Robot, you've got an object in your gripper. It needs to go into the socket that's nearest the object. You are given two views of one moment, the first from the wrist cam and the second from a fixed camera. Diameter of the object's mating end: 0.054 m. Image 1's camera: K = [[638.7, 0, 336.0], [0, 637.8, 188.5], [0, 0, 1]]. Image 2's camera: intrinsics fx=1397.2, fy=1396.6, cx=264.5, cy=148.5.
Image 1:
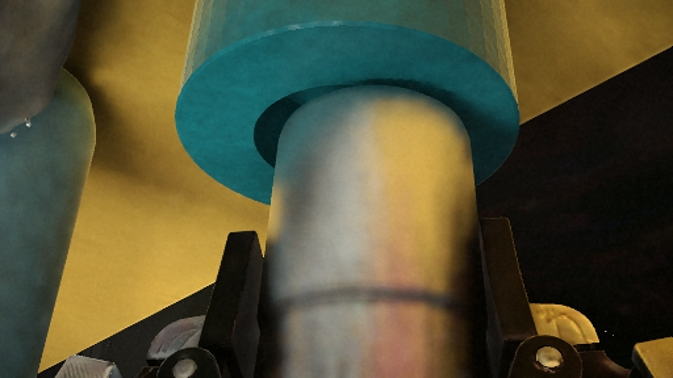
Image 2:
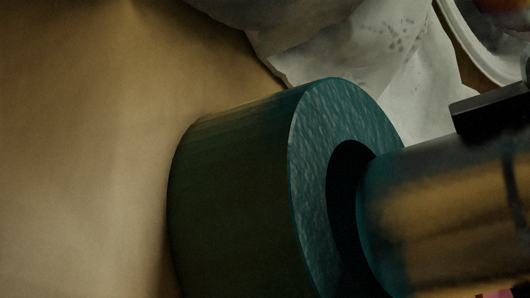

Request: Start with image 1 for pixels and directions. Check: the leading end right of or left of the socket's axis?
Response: Right
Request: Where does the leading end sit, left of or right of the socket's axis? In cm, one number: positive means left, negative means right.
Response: -0.79
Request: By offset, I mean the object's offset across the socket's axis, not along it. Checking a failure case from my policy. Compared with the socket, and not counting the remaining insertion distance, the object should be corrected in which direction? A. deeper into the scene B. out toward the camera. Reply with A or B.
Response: A
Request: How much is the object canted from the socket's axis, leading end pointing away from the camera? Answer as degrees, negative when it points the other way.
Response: 0
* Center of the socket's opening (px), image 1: (346, 143)
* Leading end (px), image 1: (373, 136)
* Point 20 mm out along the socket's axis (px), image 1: (344, 202)
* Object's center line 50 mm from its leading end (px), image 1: (371, 304)
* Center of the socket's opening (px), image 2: (367, 217)
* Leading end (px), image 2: (388, 232)
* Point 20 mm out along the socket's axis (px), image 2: (419, 205)
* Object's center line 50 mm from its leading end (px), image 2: (522, 199)
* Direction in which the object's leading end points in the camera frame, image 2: [-0.83, 0.25, 0.49]
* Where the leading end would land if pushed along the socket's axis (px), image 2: (382, 234)
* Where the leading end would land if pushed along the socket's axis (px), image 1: (373, 129)
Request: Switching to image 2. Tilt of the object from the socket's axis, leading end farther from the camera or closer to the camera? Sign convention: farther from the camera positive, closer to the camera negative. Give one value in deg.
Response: 0
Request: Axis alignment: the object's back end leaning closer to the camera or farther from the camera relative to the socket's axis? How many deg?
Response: 0°
